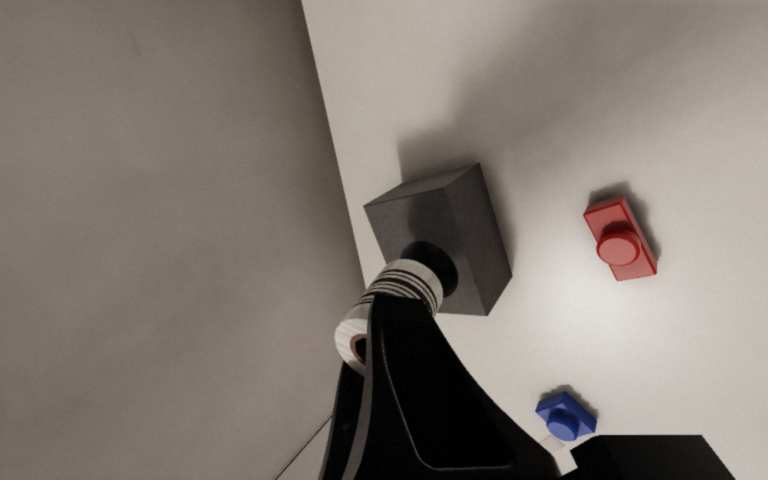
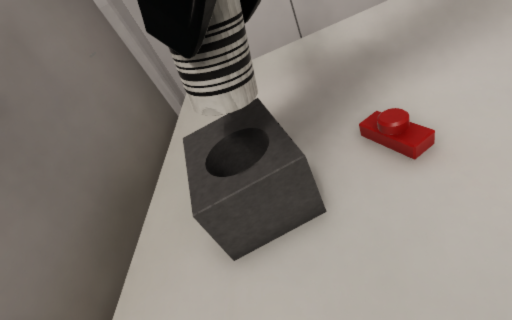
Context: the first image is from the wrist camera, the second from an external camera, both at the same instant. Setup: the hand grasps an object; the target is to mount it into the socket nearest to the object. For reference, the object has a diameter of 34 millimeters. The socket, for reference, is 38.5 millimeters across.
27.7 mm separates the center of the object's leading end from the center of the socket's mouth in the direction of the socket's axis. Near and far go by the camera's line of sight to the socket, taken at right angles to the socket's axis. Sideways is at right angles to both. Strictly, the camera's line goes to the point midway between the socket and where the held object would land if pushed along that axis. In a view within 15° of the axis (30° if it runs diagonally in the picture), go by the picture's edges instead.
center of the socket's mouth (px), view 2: [236, 150]
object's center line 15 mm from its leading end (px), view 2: [216, 68]
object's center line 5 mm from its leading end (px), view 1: [407, 293]
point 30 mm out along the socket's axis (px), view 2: [209, 105]
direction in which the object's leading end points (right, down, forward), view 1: [0.41, -0.45, 0.79]
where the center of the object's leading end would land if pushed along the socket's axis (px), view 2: [246, 138]
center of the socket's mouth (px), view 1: [427, 270]

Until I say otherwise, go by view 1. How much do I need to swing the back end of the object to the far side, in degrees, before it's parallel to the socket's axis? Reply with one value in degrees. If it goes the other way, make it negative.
8
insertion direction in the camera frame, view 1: [0.58, -0.43, 0.69]
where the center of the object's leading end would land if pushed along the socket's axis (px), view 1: [436, 261]

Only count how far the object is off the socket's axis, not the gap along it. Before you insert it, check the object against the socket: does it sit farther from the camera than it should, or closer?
Closer

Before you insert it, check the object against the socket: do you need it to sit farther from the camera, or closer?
Farther
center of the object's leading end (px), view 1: [410, 287]

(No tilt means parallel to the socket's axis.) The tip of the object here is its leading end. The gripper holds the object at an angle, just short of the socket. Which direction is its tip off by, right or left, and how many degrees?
Left, 9 degrees

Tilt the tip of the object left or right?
Right
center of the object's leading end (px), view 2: [224, 97]

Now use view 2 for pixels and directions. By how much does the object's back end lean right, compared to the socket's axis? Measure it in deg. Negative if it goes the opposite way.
11

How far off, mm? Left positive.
-8 mm
